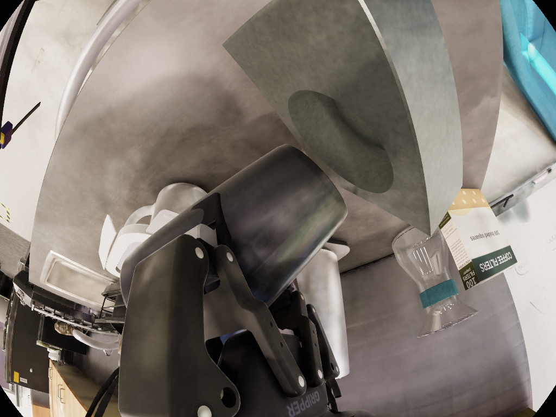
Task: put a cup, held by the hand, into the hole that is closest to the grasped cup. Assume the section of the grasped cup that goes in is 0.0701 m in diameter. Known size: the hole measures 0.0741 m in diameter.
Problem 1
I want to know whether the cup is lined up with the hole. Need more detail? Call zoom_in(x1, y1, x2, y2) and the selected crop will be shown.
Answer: zoom_in(140, 50, 430, 340)
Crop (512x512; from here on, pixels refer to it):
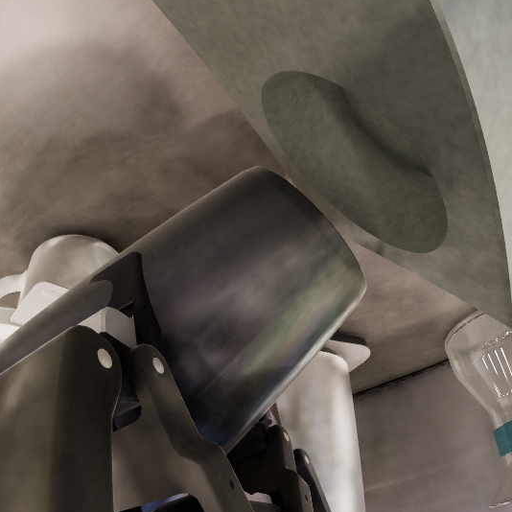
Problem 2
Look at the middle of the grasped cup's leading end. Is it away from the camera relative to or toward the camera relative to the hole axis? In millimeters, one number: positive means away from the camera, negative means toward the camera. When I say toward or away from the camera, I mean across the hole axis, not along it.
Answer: 22.4
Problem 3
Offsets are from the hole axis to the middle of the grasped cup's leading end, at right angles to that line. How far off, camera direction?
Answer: 22.4 mm too far from the camera.
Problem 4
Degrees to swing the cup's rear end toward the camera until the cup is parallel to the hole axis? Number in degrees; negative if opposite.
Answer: 1
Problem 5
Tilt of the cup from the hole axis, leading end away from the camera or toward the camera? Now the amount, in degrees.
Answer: Toward, 1 deg
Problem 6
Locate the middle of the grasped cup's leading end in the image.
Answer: x=308, y=230
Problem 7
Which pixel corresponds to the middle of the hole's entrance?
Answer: x=347, y=169
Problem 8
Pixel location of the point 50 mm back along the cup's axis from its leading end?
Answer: x=202, y=325
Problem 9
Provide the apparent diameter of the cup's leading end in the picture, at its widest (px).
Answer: 169 px
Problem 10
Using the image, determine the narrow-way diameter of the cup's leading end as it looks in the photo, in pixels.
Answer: 39 px
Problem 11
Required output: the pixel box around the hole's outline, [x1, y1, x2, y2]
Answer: [261, 71, 447, 253]
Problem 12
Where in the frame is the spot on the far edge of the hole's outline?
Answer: x=323, y=197
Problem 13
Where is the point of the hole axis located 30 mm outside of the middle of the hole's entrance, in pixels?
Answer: x=282, y=236
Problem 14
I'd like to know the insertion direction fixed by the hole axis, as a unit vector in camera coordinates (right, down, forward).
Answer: [0.69, -0.72, 0.04]
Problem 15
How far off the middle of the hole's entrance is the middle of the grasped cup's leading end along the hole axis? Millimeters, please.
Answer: 18.0 mm
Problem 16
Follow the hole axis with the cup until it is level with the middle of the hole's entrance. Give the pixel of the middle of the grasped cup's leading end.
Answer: x=340, y=196
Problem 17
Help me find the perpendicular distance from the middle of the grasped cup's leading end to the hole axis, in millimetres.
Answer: 22.9 mm
